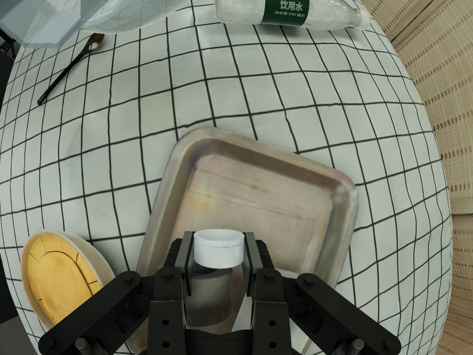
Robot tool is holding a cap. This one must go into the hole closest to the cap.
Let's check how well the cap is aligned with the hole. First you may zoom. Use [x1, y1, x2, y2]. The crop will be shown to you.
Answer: [130, 165, 320, 355]
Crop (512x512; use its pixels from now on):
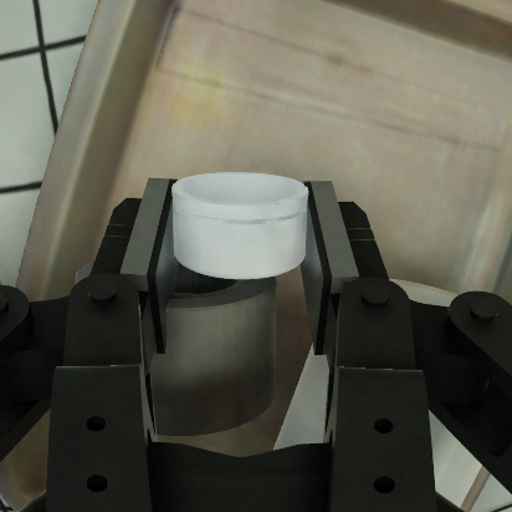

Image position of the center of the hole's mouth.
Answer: [175, 274]

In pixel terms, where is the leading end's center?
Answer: [239, 255]

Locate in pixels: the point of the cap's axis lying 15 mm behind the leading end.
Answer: [240, 194]

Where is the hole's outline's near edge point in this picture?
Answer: [172, 294]

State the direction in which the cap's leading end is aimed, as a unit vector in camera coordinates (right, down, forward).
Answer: [-0.03, 1.00, -0.03]

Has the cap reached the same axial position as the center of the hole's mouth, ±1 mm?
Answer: No

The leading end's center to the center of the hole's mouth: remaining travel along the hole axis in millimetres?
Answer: 7.4 mm

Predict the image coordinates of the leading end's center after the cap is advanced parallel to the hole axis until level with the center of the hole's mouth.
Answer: [239, 285]

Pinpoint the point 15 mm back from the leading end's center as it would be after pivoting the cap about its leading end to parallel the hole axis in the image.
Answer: [240, 192]

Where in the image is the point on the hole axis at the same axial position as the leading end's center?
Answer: [175, 246]

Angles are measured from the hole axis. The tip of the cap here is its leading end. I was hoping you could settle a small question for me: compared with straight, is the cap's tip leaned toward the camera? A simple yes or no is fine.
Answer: No

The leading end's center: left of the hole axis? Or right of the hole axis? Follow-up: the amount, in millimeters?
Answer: Right, 15.2 mm

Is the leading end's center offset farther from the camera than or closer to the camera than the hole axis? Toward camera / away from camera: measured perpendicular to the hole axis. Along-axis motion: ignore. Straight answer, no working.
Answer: Closer

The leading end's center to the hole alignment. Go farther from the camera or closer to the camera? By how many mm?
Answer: Farther, 8.2 mm
